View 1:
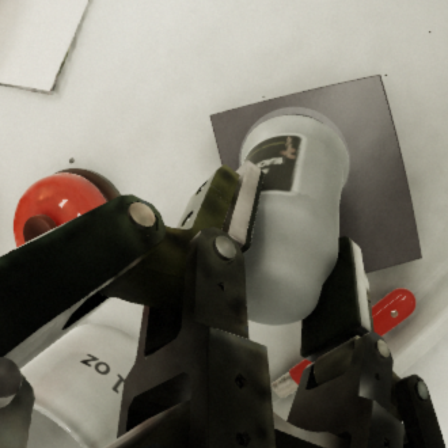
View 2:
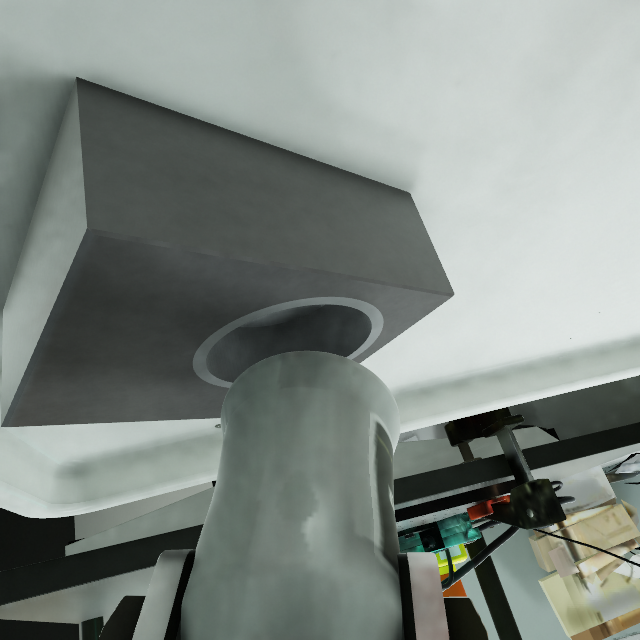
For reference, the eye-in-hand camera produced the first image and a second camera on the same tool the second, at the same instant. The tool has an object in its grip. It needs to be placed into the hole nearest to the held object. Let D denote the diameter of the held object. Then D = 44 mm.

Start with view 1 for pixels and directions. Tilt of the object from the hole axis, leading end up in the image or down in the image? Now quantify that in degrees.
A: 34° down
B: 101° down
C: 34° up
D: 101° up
C

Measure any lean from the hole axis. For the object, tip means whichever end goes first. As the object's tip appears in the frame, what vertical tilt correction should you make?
Tip tilted down

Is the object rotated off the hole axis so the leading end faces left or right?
Right

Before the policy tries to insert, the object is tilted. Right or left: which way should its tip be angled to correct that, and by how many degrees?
Left, 8 degrees

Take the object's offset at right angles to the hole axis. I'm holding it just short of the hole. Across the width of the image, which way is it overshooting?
To the left.

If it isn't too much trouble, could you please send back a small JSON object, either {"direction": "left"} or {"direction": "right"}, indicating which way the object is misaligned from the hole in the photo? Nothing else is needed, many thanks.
{"direction": "left"}

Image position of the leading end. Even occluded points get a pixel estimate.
(295, 162)

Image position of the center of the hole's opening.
(294, 162)

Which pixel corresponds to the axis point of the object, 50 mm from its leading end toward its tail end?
(277, 249)

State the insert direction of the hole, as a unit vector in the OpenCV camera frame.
[0.09, -0.08, 0.99]

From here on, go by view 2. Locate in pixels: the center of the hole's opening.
(291, 349)

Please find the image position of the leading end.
(310, 420)

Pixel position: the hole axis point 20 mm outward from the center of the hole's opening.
(309, 419)

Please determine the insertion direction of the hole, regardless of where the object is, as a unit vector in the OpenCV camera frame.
[-0.26, -0.86, 0.44]

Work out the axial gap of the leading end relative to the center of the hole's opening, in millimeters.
20.6 mm

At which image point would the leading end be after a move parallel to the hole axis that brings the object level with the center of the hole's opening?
(291, 347)

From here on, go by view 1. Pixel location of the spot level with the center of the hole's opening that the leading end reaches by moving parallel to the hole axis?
(293, 163)
